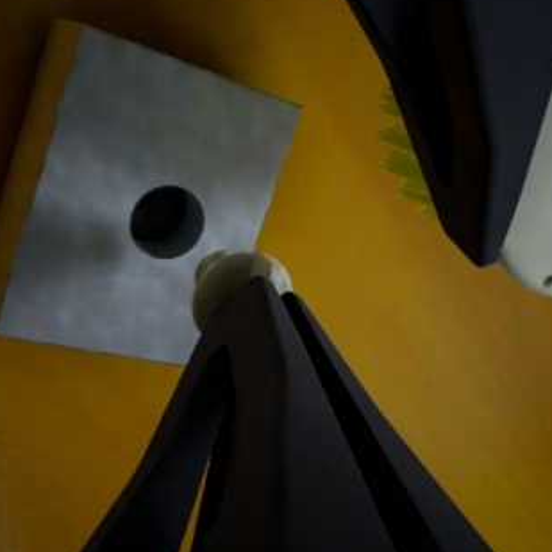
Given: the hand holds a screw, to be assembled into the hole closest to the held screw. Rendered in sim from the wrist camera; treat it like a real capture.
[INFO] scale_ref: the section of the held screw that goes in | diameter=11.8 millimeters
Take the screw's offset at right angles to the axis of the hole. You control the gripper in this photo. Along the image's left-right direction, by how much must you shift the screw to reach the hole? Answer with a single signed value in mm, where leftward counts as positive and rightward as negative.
+5 mm

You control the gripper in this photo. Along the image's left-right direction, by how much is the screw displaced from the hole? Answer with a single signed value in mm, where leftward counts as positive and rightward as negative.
-5 mm

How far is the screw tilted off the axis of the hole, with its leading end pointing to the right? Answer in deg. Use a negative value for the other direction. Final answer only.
2

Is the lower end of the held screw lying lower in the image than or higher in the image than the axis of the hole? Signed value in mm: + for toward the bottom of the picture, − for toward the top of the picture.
7

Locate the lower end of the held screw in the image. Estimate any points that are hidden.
(220, 274)

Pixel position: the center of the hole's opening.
(167, 222)

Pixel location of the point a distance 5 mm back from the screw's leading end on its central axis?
(227, 282)

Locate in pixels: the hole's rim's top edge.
(165, 185)

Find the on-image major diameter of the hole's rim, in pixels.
77 px

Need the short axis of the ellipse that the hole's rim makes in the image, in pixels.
72 px

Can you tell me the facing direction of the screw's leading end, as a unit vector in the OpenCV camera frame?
[-0.41, -0.34, 0.85]

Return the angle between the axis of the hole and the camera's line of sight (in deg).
22°

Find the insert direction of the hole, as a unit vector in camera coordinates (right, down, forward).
[-0.44, -0.30, 0.85]

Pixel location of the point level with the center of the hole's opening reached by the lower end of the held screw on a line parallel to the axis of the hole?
(193, 248)

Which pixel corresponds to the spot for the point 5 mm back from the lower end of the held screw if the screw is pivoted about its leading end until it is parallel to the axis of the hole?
(228, 281)
